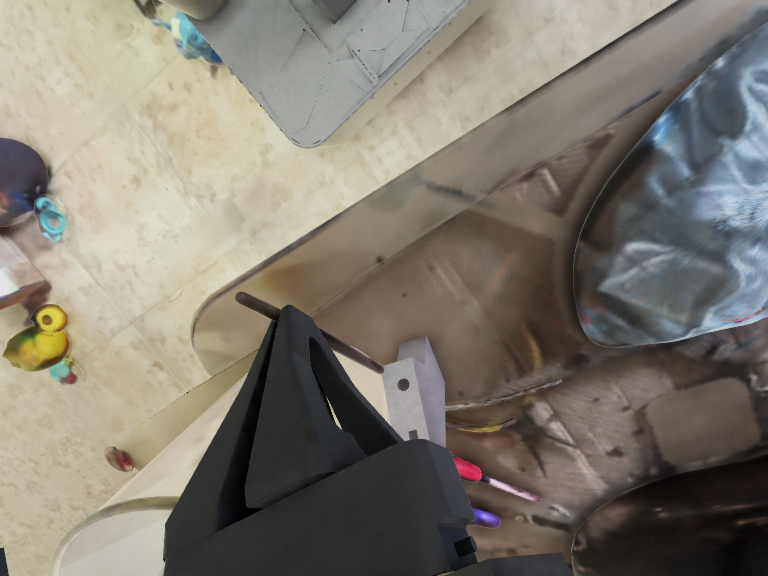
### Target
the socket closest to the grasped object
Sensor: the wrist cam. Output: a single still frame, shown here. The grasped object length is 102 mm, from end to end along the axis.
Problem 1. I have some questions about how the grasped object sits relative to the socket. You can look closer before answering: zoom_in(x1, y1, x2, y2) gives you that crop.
zoom_in(340, 320, 440, 420)
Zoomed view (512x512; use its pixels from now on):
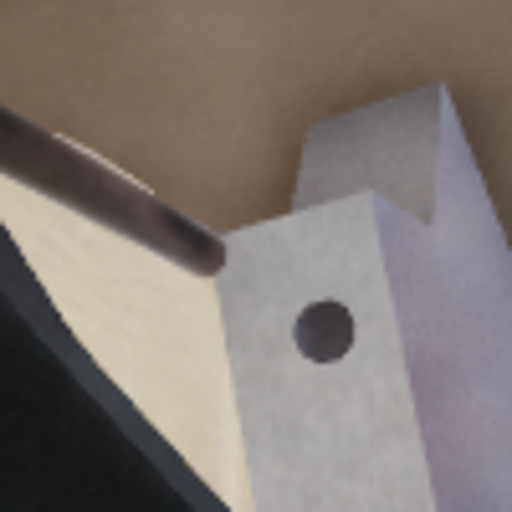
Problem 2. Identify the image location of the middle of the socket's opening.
(324, 331)
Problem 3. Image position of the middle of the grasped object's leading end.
(215, 260)
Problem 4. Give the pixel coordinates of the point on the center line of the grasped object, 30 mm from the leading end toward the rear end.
(60, 179)
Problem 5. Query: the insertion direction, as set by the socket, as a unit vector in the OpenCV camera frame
[0.40, 0.36, 0.84]
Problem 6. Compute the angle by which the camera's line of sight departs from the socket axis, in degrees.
23 deg
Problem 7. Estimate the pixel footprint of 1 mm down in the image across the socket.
9.5
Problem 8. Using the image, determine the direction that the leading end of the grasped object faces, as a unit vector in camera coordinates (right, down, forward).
[0.47, 0.41, 0.78]
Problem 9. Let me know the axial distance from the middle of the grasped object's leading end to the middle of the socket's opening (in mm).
16.1 mm
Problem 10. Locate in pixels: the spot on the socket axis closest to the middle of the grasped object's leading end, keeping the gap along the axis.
(266, 305)
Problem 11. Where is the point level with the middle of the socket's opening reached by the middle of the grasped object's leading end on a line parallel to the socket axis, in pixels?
(275, 288)
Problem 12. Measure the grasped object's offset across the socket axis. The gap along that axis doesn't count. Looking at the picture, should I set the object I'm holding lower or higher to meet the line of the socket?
lower
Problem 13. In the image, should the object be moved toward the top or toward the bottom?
Bottom
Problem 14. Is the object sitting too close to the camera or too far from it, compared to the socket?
Too far
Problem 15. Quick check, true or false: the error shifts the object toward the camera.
False
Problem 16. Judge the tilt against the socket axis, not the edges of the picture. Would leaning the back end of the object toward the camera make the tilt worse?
No
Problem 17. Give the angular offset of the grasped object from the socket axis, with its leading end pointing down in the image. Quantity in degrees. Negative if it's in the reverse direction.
1
